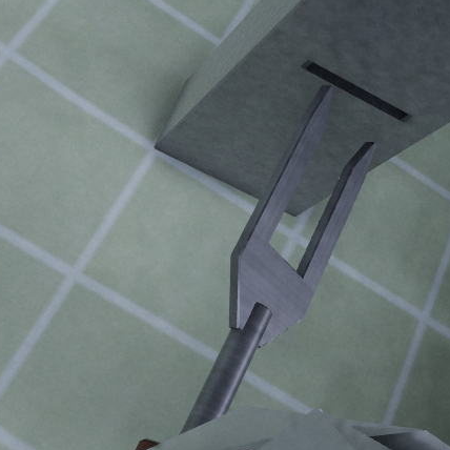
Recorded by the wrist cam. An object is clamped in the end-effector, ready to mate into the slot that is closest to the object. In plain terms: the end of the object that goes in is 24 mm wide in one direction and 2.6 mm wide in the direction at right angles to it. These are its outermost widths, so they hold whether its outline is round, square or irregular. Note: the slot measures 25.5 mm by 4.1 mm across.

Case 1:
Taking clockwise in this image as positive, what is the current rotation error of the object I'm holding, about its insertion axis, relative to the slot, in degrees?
+31°

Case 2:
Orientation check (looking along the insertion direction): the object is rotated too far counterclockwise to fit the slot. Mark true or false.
False

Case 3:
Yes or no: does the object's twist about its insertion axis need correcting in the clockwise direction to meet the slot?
No

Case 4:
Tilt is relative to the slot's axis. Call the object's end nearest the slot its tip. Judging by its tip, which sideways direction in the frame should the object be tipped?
Left

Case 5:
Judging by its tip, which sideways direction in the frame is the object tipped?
Right

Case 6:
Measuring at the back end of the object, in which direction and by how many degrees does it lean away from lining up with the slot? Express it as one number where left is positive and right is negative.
+6°
